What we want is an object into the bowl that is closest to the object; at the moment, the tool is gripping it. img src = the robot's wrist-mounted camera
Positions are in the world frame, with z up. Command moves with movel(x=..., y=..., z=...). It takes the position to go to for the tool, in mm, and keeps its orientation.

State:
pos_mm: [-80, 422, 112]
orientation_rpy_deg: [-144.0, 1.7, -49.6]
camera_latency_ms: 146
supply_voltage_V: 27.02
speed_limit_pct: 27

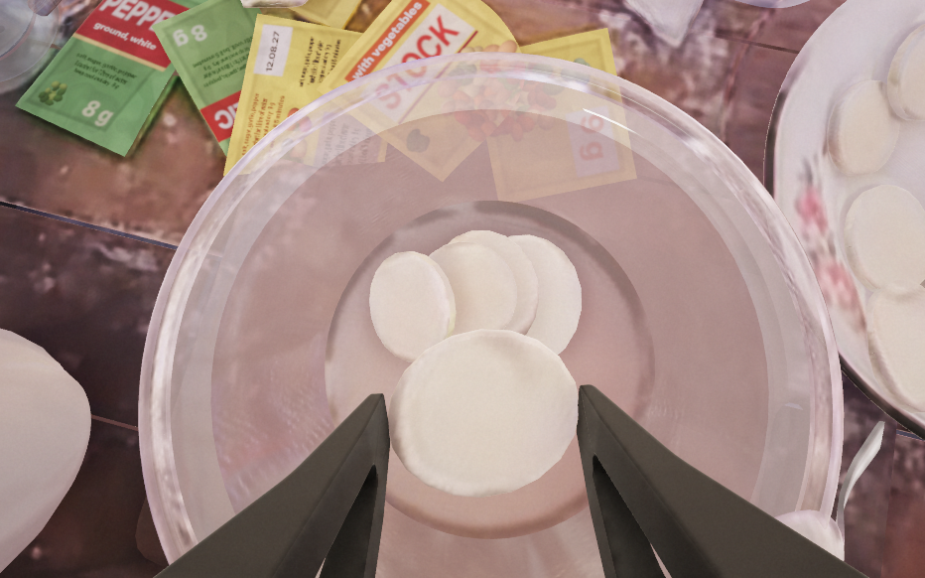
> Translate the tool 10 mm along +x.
movel(x=-70, y=422, z=112)
